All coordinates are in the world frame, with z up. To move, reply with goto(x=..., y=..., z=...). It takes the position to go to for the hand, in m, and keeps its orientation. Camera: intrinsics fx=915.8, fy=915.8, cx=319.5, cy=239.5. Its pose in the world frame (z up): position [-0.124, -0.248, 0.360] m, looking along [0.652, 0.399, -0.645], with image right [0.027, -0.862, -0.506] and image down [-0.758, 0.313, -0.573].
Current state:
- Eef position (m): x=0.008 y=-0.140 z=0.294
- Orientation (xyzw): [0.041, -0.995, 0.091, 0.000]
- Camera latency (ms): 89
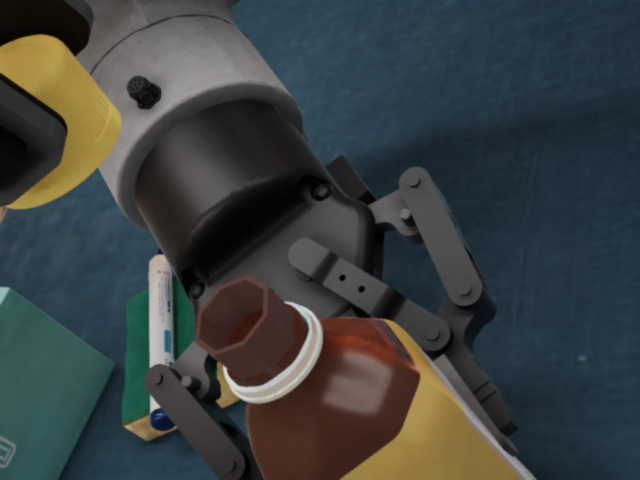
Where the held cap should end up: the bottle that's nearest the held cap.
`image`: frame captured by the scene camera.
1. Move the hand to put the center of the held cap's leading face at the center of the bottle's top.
goto(x=0.017, y=-0.132, z=0.222)
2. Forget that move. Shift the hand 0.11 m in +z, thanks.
goto(x=0.008, y=-0.140, z=0.404)
